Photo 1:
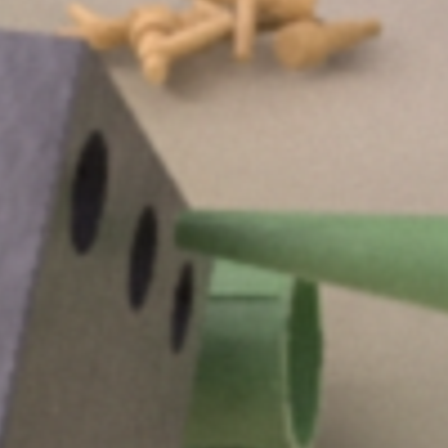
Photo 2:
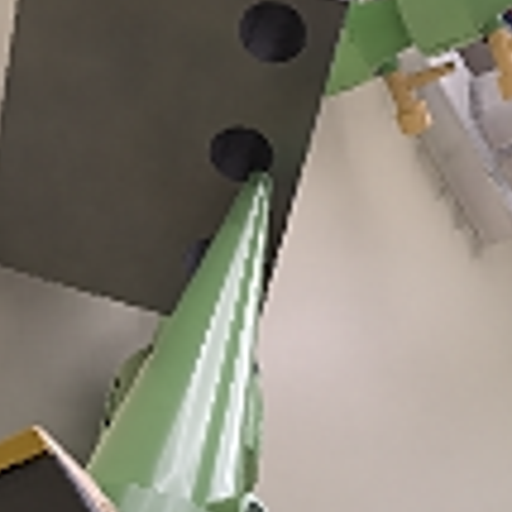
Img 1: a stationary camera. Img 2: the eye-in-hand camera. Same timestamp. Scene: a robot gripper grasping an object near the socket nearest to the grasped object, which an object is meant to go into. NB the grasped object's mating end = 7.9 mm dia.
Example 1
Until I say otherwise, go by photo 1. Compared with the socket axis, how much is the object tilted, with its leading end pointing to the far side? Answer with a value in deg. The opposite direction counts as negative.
0
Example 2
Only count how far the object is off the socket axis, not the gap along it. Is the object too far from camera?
Yes
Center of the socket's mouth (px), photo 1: (142, 258)
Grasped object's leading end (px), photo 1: (169, 227)
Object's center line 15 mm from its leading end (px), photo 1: (319, 247)
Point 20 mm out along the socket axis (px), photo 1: (349, 286)
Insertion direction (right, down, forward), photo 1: [-0.97, -0.12, 0.22]
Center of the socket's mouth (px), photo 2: (241, 154)
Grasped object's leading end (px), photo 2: (260, 177)
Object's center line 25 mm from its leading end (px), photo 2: (232, 268)
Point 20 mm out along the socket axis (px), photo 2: (217, 223)
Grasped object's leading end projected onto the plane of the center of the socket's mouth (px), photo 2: (261, 173)
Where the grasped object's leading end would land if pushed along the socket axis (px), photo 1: (154, 225)
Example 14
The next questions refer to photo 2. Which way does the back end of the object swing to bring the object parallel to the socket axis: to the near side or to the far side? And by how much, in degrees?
0°
